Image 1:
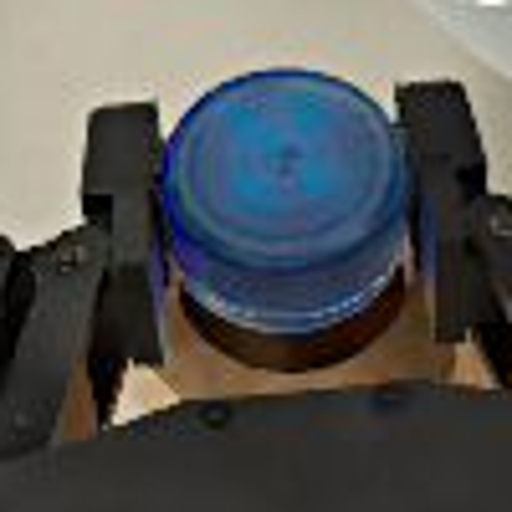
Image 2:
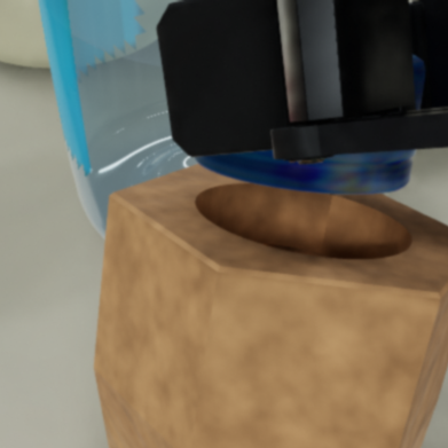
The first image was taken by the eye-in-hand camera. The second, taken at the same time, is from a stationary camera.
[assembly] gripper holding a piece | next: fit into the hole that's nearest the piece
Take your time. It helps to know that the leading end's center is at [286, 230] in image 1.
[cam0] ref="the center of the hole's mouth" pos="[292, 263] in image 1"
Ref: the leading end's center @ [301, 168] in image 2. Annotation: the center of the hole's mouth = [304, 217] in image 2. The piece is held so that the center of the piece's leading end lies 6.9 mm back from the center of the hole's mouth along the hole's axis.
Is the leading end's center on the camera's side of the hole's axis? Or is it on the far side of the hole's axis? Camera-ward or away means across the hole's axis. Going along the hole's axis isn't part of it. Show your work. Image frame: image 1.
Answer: Image 1: leading end at [286, 230], hole at [292, 263]
Image 2: leading end at [301, 168], hole at [304, 217]
Let g be the gap along the axis, d the offset away from image 1's camera, and s the offset to the right in image 1
s ≈ -0.4 mm
In image 1 it looks 4.5 mm out along the axis: 0.42 g + 0.91 d = 4.5
In image 2 it looks 6.8 mm out along the axis: 0.96 g + 0.14 d + 0.25 s = 6.8
Solving: g = 6.9 mm, d = 1.7 mm
Answer: Far side
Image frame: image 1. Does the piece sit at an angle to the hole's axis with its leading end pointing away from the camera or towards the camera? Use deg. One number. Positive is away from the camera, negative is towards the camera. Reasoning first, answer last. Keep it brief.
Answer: Leading end at [286, 230]
10 mm back along its center line: [284, 190]
If it were straight, that would be at [284, 195]
The difference has a component of 5.7 px away from the camera
At about 6.89 px/mm, that's 5.7 / 6.89 = 0.8 mm
Its back end leans asin(0.8 / 10) = 5° that way, so its leading end points towards the camera
Answer: -5
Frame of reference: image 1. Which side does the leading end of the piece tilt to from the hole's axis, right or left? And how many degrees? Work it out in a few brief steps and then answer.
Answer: Leading end at [286, 230]
10 mm back along its center line: [284, 190]
If it were straight, that would be at [284, 195]
The difference has a component of 0.9 px right
At about 7.89 px/mm, that's 0.9 / 7.89 = 0.1 mm
Its back end leans asin(0.1 / 10) = 1° that way, so its leading end points left
Answer: 1 deg left
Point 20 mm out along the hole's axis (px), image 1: [287, 197]
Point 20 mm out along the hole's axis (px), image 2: [331, 79]
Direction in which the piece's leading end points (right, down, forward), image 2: [-0.11, 0.91, 0.40]
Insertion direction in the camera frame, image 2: [-0.17, 0.88, 0.45]
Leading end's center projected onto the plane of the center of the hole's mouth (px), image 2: [292, 214]
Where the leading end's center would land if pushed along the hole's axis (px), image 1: [288, 251]
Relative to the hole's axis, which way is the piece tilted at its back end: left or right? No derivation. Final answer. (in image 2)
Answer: Left
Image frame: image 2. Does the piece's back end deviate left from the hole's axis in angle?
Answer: Yes
